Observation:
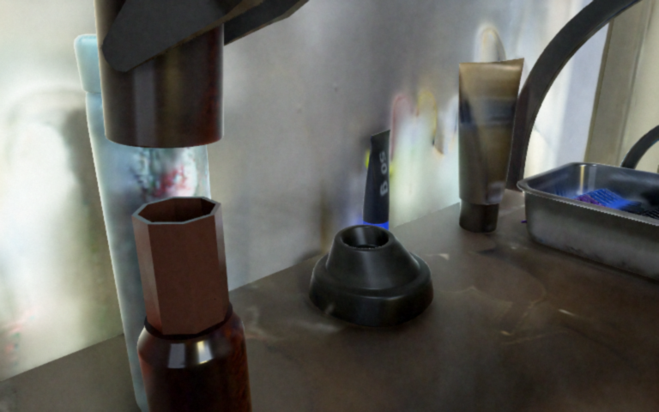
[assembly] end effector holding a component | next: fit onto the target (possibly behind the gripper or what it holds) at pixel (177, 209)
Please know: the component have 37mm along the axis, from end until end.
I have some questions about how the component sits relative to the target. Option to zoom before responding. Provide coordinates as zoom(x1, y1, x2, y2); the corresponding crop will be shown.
zoom(30, 10, 280, 260)
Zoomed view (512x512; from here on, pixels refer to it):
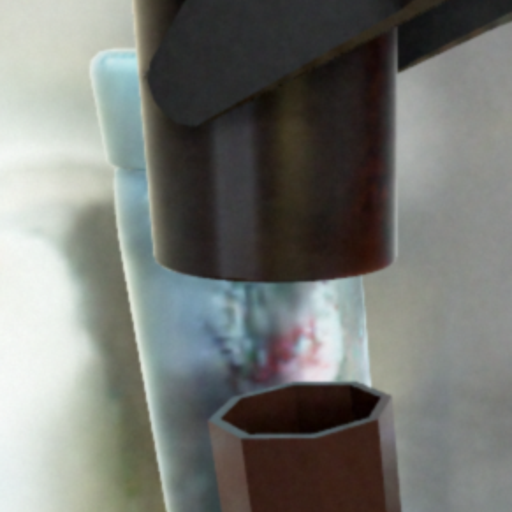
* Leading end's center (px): (280, 257)
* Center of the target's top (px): (302, 407)
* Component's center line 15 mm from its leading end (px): (273, 135)
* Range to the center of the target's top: 13.9 cm
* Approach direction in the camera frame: [0.00, 0.94, 0.34]
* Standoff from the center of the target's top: 21.2 mm
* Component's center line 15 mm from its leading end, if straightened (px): (266, 135)
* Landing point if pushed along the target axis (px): (298, 413)

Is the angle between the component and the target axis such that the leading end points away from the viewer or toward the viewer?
Away

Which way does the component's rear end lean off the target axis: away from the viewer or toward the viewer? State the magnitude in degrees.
1.5° toward

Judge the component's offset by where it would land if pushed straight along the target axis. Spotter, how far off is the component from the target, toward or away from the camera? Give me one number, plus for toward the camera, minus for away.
+2.5 mm

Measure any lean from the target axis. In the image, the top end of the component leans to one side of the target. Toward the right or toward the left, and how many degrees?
Toward the right, 3.3°
